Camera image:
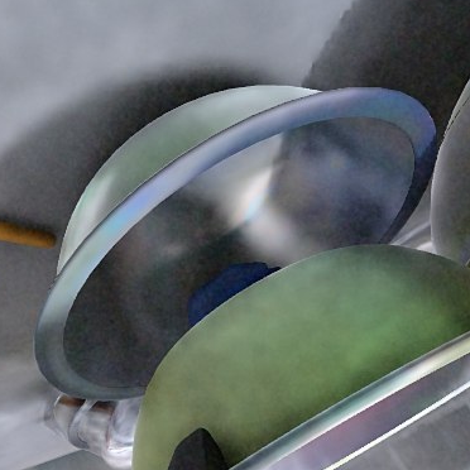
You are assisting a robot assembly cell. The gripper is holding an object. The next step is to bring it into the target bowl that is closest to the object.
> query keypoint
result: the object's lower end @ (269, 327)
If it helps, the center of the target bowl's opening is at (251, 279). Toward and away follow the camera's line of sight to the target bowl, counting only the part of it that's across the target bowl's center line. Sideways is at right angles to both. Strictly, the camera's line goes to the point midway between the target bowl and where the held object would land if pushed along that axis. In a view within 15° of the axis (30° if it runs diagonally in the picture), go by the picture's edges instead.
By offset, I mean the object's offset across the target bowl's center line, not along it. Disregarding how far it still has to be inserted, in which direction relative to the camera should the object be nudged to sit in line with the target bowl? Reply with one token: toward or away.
toward
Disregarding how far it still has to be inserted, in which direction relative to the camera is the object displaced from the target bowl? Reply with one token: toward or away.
away
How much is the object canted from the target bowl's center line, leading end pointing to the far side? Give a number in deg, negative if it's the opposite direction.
-1.4
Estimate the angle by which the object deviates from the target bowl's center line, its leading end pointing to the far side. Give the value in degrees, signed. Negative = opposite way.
-1.4
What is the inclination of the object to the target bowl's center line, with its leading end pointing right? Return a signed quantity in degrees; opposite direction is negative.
+1.8
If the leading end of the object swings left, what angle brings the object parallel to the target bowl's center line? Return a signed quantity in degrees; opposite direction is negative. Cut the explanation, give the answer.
+1.8
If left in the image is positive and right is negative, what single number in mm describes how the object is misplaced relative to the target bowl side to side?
+4.6 mm
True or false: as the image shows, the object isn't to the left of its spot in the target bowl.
False
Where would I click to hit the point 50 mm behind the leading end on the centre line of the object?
(344, 447)
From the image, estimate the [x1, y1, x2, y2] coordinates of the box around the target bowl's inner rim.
[62, 116, 419, 390]
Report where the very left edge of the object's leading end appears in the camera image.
(160, 394)
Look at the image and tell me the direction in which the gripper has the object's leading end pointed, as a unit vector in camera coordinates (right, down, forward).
[-0.43, -0.74, 0.52]
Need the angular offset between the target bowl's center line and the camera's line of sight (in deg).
66.6 degrees
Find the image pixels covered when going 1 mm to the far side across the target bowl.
1.0
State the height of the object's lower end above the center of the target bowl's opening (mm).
15.0 mm
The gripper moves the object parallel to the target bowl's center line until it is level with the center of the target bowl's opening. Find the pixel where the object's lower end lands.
(249, 297)
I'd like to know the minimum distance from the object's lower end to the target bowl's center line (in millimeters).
15.0 mm
